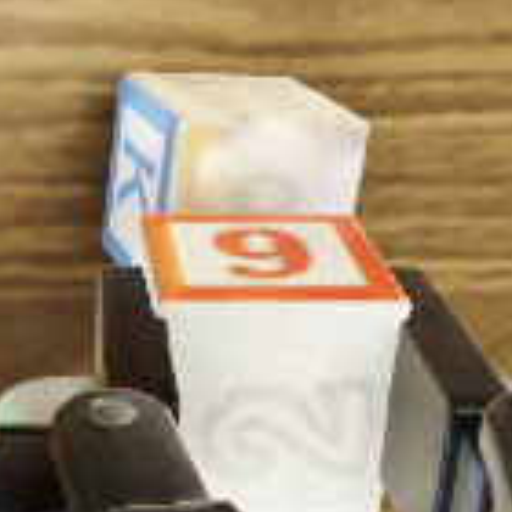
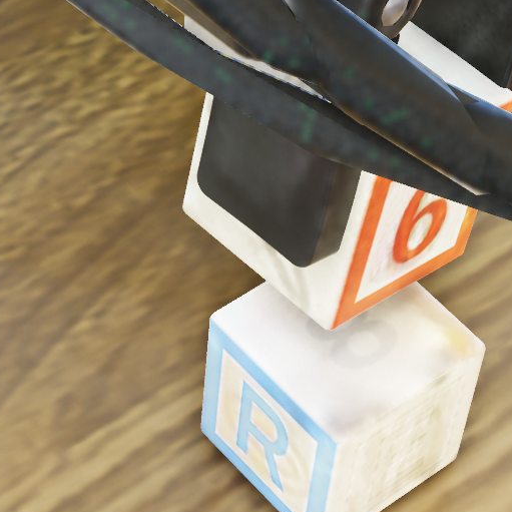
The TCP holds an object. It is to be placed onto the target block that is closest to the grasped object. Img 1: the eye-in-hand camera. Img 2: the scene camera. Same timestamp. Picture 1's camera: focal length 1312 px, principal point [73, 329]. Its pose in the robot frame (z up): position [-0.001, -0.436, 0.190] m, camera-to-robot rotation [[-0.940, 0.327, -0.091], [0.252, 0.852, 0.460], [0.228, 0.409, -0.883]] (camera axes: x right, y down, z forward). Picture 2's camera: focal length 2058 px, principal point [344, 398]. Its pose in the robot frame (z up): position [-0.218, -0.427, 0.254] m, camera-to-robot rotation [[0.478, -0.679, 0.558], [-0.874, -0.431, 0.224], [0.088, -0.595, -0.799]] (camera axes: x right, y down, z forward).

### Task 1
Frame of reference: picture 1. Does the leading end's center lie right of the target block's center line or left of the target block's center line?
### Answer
Left

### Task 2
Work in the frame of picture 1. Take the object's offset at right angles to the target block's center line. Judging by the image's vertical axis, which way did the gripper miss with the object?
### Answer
Down

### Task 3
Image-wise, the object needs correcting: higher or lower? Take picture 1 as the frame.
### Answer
Higher

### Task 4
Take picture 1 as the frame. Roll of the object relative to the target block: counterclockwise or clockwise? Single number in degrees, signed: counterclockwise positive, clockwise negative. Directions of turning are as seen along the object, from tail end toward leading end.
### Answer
4

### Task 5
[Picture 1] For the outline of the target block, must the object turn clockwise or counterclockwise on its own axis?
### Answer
Clockwise

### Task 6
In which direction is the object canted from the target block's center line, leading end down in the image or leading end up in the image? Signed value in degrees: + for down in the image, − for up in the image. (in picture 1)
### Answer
-1

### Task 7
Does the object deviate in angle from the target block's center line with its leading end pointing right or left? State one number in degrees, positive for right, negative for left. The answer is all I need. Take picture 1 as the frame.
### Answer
11

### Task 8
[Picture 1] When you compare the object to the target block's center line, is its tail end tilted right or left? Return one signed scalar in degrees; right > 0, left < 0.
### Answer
-11
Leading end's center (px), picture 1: [235, 313]
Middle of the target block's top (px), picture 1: [261, 218]
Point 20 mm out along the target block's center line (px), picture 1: [317, 271]
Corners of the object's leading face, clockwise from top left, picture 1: [134, 208], [353, 211], [328, 410], [123, 409]
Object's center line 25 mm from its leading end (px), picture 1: [264, 399]
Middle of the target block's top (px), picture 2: [348, 328]
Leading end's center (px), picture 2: [323, 234]
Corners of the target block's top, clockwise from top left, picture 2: [205, 313], [357, 221], [491, 344], [339, 445]
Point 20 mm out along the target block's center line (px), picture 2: [362, 236]
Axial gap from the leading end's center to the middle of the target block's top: 6.5 mm
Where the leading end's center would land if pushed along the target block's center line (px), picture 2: [319, 263]
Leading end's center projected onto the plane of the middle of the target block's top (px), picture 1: [219, 295]

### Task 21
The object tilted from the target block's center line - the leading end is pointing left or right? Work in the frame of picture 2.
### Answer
Left

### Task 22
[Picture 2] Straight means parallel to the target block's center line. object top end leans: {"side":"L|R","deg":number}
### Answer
{"side":"R","deg":6}
